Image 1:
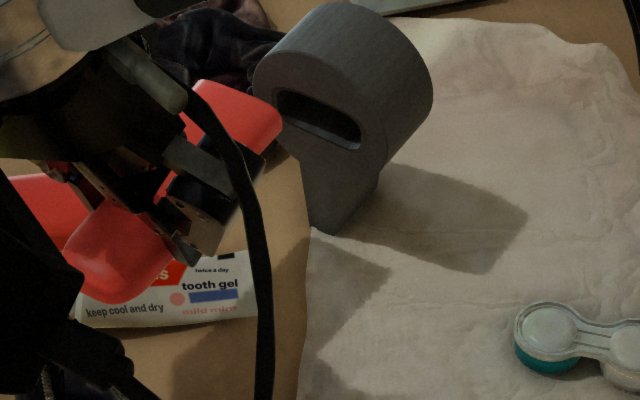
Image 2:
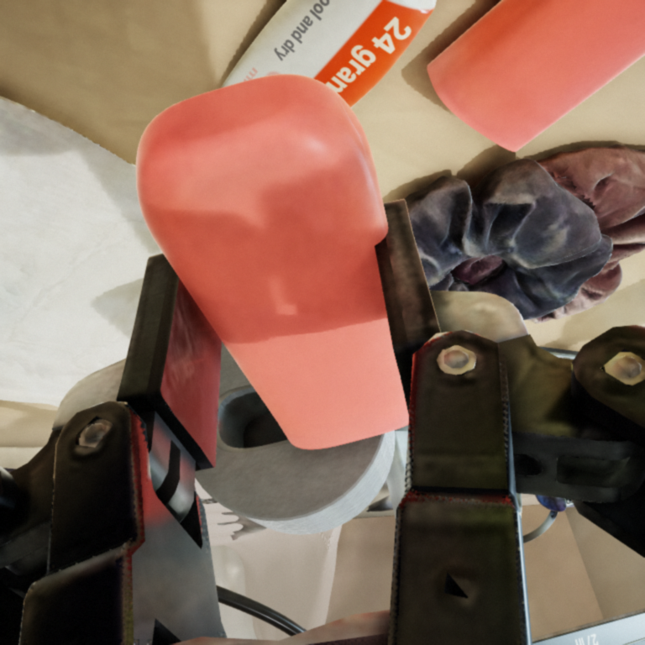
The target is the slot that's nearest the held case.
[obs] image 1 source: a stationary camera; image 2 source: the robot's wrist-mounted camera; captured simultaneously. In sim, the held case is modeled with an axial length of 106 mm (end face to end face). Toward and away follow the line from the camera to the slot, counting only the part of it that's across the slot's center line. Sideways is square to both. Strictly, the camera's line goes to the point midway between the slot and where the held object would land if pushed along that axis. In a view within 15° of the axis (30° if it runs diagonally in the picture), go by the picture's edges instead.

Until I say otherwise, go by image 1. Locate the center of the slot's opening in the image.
[318, 118]
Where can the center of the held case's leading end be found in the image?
[239, 104]
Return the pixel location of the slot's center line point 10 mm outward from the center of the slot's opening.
[304, 132]
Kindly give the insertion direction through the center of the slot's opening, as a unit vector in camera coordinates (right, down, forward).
[0.55, -0.62, 0.56]
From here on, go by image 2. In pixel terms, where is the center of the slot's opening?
[280, 410]
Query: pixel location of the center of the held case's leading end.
[356, 408]
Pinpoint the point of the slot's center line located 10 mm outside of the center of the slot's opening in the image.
[273, 400]
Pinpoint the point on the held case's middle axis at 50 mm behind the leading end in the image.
[316, 320]
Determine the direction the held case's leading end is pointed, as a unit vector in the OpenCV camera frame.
[0.22, 0.49, 0.84]
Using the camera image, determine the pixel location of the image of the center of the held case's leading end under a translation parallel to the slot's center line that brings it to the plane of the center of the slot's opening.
[364, 427]
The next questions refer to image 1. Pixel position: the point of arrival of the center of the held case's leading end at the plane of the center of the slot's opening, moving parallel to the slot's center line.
[267, 76]
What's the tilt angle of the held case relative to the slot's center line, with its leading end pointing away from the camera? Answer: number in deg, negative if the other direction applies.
-4
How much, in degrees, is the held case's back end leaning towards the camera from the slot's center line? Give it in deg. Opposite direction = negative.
-4
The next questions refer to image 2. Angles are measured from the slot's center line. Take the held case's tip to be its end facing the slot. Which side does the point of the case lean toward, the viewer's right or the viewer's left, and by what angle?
The viewer's right, 2°
